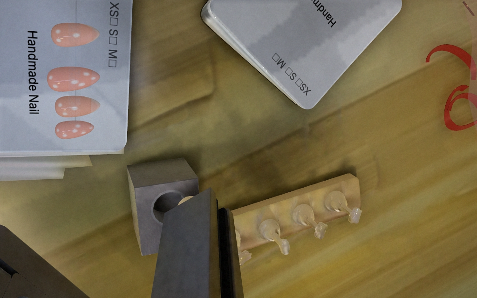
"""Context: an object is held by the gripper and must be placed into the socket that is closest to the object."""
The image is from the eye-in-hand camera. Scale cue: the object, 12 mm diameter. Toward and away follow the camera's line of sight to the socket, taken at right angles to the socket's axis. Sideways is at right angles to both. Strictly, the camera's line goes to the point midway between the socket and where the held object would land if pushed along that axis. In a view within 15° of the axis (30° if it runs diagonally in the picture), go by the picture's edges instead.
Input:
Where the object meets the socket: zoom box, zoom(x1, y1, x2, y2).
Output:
zoom(120, 140, 240, 260)
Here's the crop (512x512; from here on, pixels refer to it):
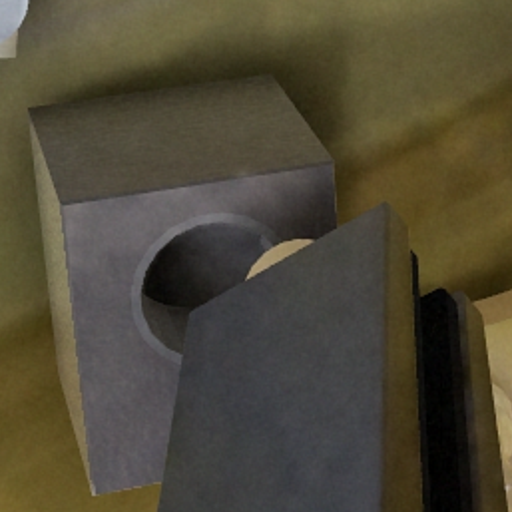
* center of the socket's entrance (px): [214, 291]
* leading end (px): [295, 296]
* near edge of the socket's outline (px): [182, 231]
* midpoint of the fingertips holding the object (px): [336, 320]
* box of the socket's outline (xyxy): [140, 221, 287, 359]
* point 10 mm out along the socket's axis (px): [233, 330]
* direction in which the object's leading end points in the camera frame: [-0.50, -0.18, 0.85]
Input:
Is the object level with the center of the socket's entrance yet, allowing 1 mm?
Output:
no
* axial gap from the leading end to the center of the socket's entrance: 9.8 mm
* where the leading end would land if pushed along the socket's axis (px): [274, 259]
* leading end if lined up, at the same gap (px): [233, 329]
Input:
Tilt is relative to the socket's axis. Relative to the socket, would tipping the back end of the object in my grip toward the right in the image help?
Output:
No
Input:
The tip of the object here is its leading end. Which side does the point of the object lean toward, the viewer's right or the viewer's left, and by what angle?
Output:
The viewer's left, 12°
